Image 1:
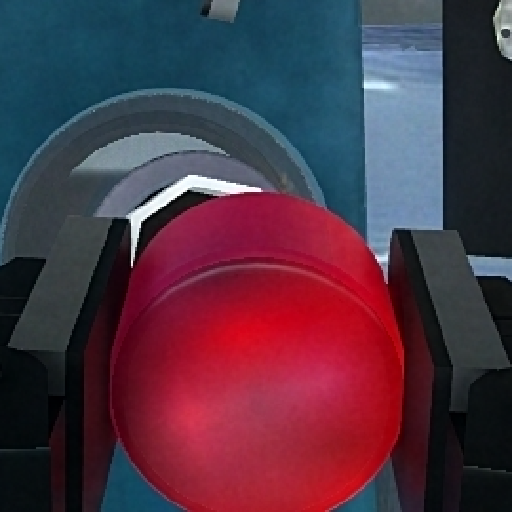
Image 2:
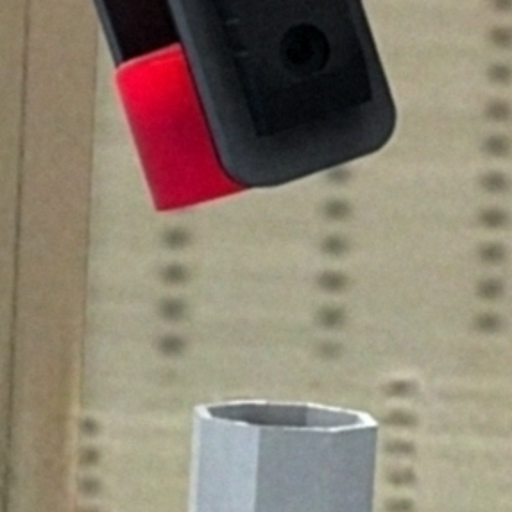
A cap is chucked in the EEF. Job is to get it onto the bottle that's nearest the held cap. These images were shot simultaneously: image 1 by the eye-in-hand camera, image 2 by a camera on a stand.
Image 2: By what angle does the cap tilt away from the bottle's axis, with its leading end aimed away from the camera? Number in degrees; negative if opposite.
-1
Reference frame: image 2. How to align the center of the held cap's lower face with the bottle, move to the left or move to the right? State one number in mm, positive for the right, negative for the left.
4
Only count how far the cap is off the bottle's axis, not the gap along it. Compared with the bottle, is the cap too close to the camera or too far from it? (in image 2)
Too close
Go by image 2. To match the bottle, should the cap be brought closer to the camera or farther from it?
Farther
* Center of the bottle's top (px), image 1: (209, 266)
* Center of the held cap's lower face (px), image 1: (257, 320)
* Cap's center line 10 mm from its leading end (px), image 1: (257, 358)
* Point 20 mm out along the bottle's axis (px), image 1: (226, 270)
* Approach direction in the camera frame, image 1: [-0.13, 0.12, 0.98]
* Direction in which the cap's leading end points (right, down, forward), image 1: [0.01, -0.22, 0.98]
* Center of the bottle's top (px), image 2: (285, 415)
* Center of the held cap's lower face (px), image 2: (267, 175)
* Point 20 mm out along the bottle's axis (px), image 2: (295, 261)
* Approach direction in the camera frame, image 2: [-0.06, 0.99, 0.12]
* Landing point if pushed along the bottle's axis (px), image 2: (252, 417)
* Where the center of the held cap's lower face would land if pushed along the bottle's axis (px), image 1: (225, 305)
